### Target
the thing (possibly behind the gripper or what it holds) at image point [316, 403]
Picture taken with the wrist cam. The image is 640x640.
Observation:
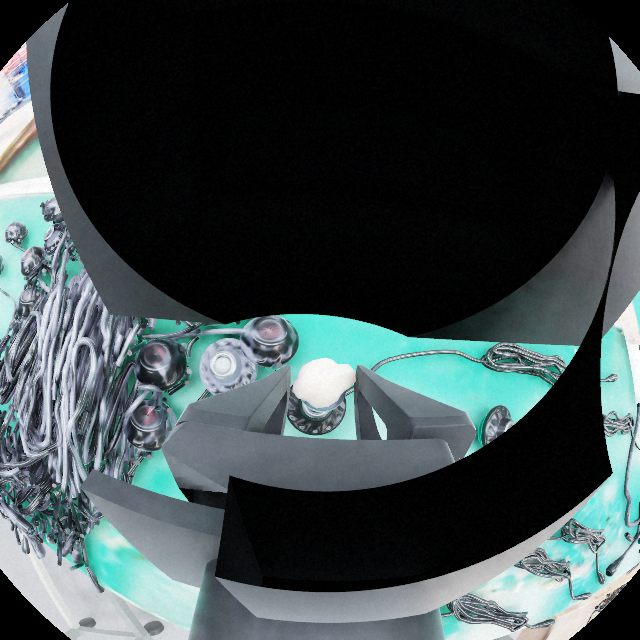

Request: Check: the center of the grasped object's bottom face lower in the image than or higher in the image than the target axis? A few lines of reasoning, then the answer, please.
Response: Leading end at (322, 388), target at (316, 403)
Gap along the axis ≈ 27.0 mm
Pushed straight on, it lands at (318, 393)
Its miss has a component of 10.4 px toward the top of the picture
Scale that way ≈ 1.61 px/mm
Offset = 10.4 / 1.61 = 6.5 mm
Final answer: Higher
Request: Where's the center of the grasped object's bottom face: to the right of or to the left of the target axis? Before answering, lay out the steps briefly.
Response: Leading end at (322, 388), target at (316, 403)
Gap along the axis ≈ 27.0 mm
Pushed straight on, it lands at (318, 393)
Its miss has a component of 2.0 px right
Scale that way ≈ 1.63 px/mm
Offset = 2.0 / 1.63 = 1.2 mm
Final answer: Right
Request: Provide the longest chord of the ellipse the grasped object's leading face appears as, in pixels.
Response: 48 px
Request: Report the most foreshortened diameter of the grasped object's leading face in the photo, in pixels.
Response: 46 px
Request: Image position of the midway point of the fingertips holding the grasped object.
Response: (323, 375)
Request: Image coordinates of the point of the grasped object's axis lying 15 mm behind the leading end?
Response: (323, 383)
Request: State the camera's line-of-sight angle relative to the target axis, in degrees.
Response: 5°
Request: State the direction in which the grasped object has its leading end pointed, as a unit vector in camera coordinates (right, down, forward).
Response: [-0.02, 0.41, 0.91]
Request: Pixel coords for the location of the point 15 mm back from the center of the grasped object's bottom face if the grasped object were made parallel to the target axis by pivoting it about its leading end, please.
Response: (324, 385)
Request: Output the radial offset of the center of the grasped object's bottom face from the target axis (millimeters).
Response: 6.6 mm
